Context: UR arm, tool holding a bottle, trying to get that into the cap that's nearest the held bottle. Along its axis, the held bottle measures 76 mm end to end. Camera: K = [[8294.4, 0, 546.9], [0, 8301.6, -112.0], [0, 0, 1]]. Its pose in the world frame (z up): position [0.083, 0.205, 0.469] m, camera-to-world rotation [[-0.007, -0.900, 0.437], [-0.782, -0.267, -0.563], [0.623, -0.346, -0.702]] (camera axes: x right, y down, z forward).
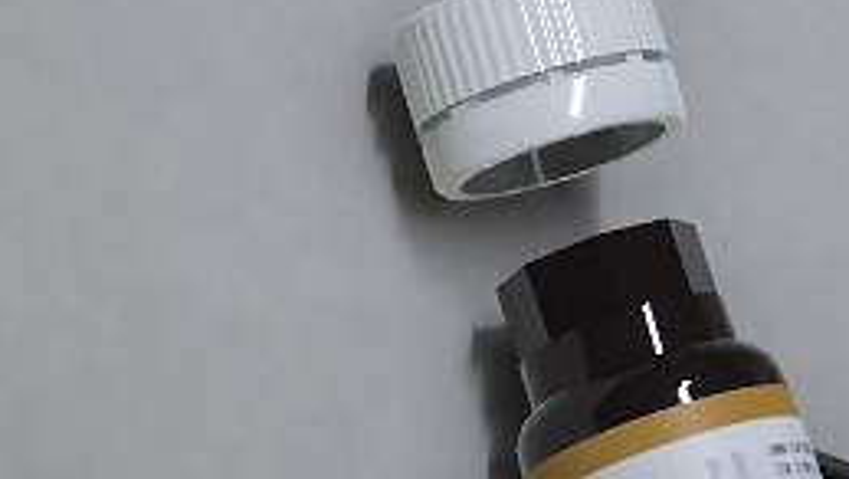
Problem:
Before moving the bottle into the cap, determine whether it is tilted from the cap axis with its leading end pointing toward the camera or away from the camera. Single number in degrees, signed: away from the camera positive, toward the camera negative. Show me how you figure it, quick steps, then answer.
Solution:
If it were straight, the bottle would be seen about 81° from end-on
It's seen about 79° from end-on
Its tail end leans 81 - 79 = 2° toward the camera, so its leading end points away from the camera
=> 2
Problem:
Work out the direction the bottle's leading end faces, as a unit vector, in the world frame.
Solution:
[0.93, 0.37, -0.04]
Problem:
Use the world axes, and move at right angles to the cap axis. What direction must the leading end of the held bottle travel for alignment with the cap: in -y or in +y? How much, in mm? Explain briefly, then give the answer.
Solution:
Move right ≈ -0.1 mm, along [0.26, -0.67, 0.69]
Move away from the camera ≈ 0.3 mm, along [0.25, -0.64, -0.72]
y: -0.1 × -0.67 + 0.3 × -0.64 = -0.1 mm
=> -y, 0.1 mm
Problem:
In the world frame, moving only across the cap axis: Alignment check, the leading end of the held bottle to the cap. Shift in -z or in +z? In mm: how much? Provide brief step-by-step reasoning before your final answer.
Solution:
Move right ≈ -0.1 mm, along [0.26, -0.67, 0.69]
Move away from the camera ≈ 0.3 mm, along [0.25, -0.64, -0.72]
z: -0.1 × 0.69 + 0.3 × -0.72 = -0.3 mm
=> -z, 0.3 mm
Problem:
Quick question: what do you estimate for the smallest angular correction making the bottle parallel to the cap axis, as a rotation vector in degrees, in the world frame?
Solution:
[1, -2, 0]
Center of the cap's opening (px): x=562, y=158
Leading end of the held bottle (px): x=594, y=255
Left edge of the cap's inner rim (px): x=458, y=190
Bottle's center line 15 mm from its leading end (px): x=651, y=419
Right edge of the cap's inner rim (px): x=666, y=126
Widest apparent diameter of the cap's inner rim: 213 px
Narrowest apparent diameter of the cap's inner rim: 37 px
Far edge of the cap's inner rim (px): x=568, y=176
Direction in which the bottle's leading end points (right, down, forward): [-0.32, -0.92, 0.23]
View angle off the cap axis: 80 deg
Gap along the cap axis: 8.9 mm
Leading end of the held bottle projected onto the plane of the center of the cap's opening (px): x=564, y=157
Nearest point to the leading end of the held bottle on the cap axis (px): x=593, y=256
